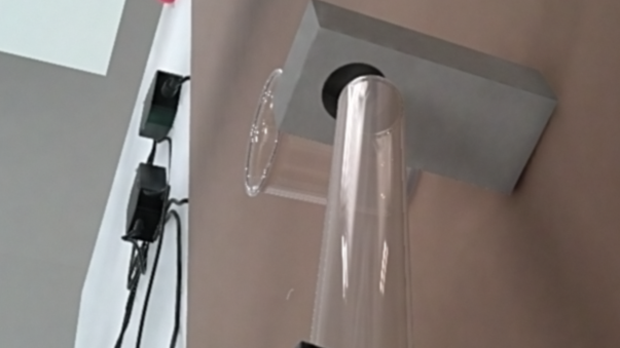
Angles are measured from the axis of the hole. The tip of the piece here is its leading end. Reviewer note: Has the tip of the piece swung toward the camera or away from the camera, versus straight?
The tip has swung 9° away from the camera.
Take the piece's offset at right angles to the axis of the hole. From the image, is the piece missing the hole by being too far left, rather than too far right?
No
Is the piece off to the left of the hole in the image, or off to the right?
It's off to the right.
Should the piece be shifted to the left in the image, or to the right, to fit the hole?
It should be shifted to the left.
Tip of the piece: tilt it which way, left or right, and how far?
7° to the left
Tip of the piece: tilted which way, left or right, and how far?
7° to the right
